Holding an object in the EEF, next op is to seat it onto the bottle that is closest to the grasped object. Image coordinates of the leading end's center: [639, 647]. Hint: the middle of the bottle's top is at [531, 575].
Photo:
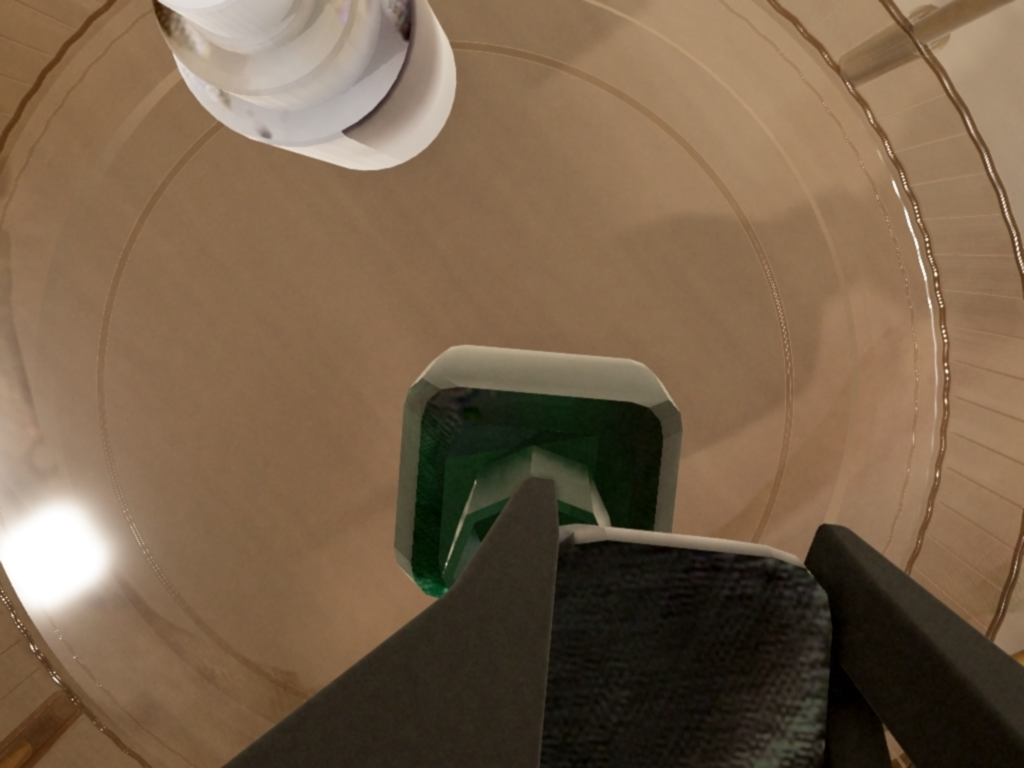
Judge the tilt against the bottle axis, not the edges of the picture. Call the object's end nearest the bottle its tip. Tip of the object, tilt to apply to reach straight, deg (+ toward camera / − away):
15°
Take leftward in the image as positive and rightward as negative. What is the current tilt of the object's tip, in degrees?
4°
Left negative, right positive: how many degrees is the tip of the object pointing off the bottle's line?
-4°
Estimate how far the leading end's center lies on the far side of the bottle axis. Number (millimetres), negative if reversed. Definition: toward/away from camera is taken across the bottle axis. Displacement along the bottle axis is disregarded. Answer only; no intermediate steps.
6.4
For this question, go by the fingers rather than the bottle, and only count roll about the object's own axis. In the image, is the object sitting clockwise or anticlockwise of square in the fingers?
anticlockwise
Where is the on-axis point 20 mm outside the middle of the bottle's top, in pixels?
[527, 630]
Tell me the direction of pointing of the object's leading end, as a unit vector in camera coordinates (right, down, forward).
[0.00, 0.13, 0.99]
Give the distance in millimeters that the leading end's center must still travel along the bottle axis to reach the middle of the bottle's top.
11.8 mm
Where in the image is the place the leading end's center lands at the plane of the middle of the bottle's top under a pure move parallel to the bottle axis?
[632, 614]
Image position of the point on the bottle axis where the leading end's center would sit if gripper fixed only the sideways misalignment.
[529, 605]
